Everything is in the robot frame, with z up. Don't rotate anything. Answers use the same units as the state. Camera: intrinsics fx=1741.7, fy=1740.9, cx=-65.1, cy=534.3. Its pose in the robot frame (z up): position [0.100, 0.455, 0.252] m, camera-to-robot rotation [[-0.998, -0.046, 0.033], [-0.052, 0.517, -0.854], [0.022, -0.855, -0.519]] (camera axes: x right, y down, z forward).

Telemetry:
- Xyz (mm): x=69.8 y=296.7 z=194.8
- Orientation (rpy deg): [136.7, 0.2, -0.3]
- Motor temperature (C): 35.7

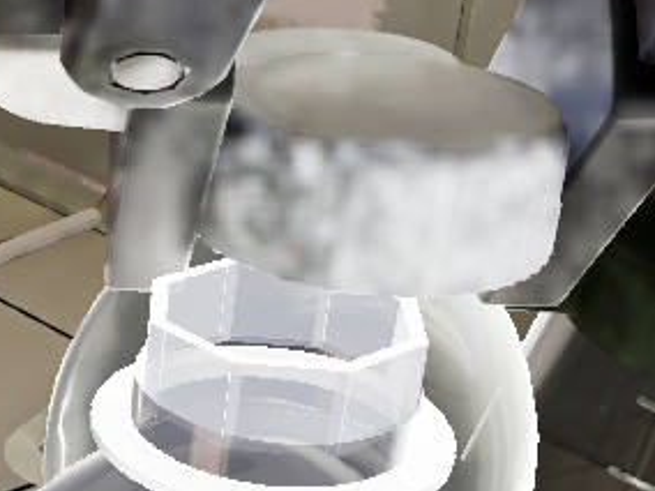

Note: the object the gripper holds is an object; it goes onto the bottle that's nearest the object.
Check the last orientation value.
[136.7, 0.2, -0.3]
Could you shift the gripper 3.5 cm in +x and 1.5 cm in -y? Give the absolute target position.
x=104.8 y=281.7 z=194.8
